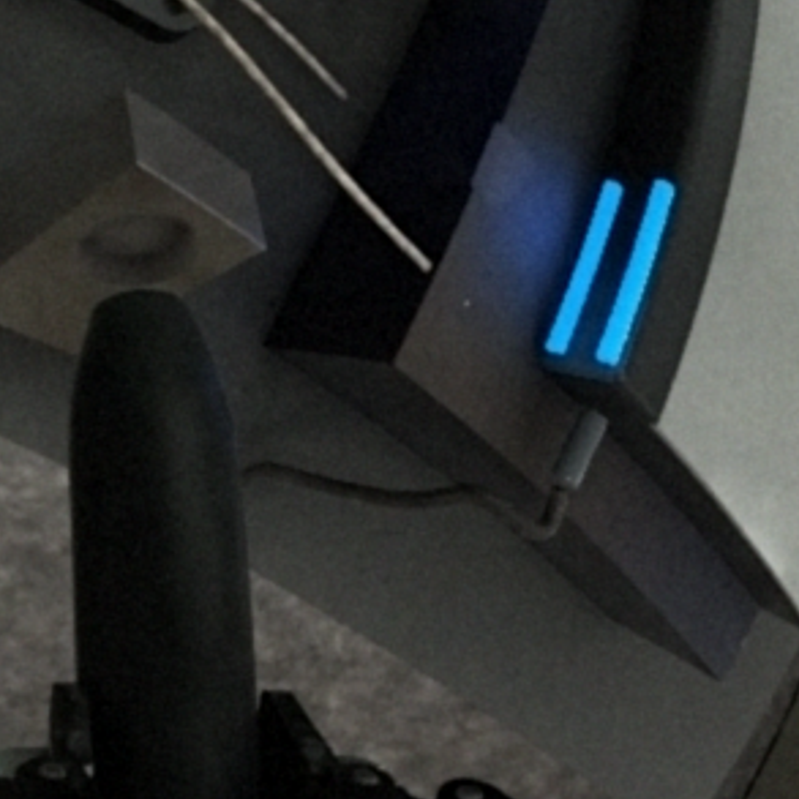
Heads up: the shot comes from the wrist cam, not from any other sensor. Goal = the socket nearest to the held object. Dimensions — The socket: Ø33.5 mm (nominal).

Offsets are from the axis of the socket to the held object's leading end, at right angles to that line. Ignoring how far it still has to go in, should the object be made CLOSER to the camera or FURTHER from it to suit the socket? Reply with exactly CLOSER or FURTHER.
FURTHER
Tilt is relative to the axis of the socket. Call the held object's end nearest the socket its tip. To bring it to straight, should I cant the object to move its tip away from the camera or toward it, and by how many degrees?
Tip away from the camera, 4°
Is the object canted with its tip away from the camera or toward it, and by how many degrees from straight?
Tip toward the camera, 4°
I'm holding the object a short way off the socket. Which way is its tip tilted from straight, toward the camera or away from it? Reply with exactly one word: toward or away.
toward
